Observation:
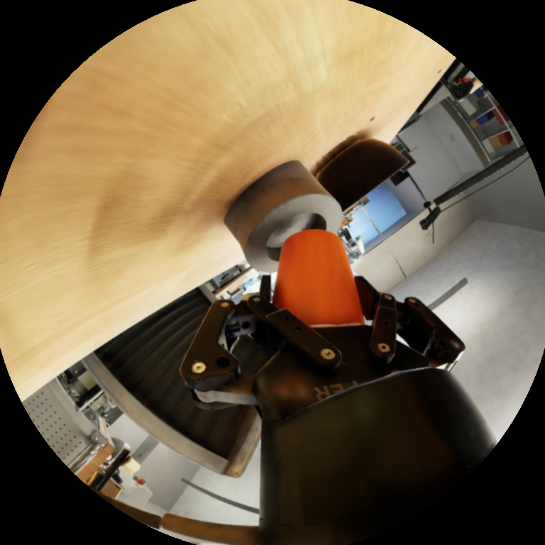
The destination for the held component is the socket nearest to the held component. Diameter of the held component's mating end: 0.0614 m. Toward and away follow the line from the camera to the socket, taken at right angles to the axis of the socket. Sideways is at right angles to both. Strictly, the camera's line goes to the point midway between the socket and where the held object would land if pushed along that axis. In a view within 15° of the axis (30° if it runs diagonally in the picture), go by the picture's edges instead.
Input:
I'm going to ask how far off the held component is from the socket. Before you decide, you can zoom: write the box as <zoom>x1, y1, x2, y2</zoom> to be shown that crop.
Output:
<zoom>220, 140, 430, 350</zoom>
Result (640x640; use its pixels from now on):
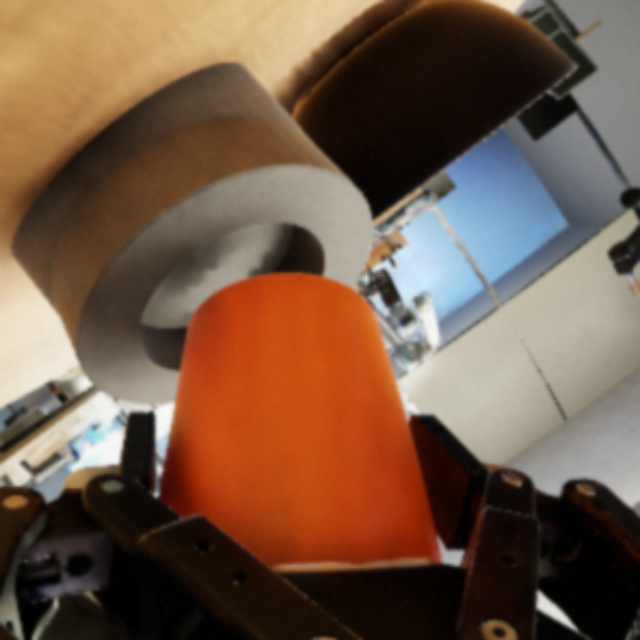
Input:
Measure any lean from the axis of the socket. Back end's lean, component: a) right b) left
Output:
b
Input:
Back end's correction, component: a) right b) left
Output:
a
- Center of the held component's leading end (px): (281, 323)
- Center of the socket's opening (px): (236, 304)
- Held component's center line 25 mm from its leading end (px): (286, 398)
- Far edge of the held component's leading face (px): (302, 363)
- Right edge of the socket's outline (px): (322, 247)
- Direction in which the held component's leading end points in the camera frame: [0.04, -0.91, 0.41]
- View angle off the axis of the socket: 57°
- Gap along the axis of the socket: 14 mm
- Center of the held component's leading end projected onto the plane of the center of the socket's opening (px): (259, 290)
